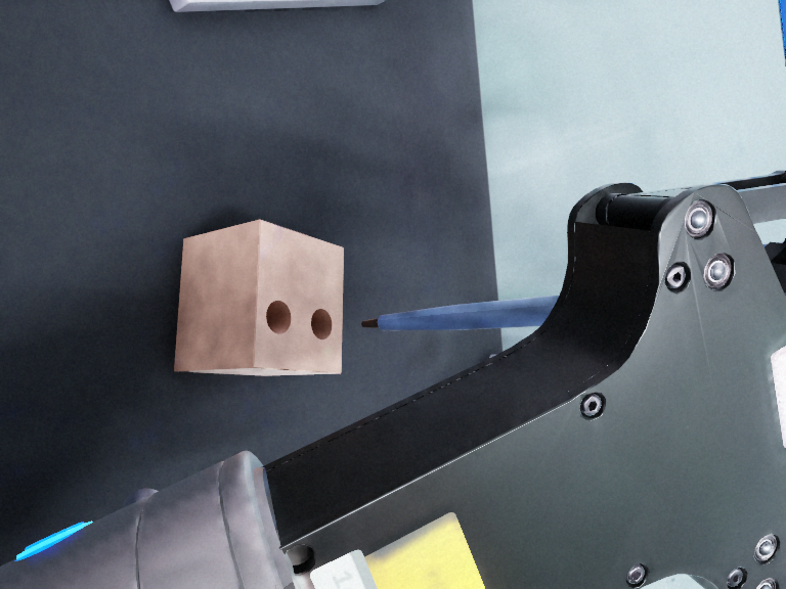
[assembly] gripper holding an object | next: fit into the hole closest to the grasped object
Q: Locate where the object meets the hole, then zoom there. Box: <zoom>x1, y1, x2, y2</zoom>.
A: <zoom>280, 260, 430, 410</zoom>
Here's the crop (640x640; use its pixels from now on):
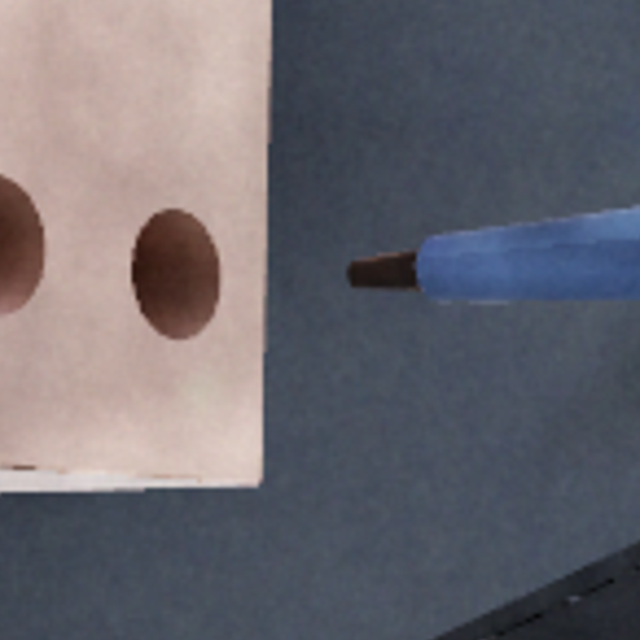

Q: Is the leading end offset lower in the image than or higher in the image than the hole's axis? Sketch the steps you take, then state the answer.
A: Leading end at (356, 274), hole at (177, 274)
Gap along the axis ≈ 18.9 mm
Pushed straight in, it lands at (195, 289)
Its miss has a component of 16.8 px down in the image
Scale that way ≈ 10.74 px/mm
Offset = 16.8 / 10.74 = 1.6 mm
Final answer: lower

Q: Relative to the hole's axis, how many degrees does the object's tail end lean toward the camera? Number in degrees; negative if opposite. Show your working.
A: Leading end at (356, 274)
20 mm back along its center line: (543, 261)
If it were straight, that would be at (544, 257)
The difference has a component of 1.6 px toward the camera
At about 6.57 px/mm, that's 1.6 / 6.57 = 0.2 mm
Its tail end leans asin(0.2 / 20) = 1° that way, so its leading end points away from the camera
Final answer: 1

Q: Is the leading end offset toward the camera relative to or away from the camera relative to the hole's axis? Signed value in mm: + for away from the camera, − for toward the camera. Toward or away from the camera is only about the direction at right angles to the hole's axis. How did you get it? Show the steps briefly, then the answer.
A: Leading end at (356, 274), hole at (177, 274)
Gap along the axis ≈ 18.9 mm
Pushed straight in, it lands at (195, 289)
Its miss has a component of 17.2 px away from the camera
Scale that way ≈ 7.24 px/mm
Offset = 17.2 / 7.24 = 2.4 mm
Final answer: 2.4

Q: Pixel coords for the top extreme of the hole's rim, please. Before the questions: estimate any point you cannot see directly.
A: (171, 208)

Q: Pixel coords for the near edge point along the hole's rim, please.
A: (131, 278)

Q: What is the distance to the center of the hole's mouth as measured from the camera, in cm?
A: 22.9 cm

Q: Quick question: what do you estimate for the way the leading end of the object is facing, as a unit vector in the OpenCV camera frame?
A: [-0.81, 0.09, 0.58]
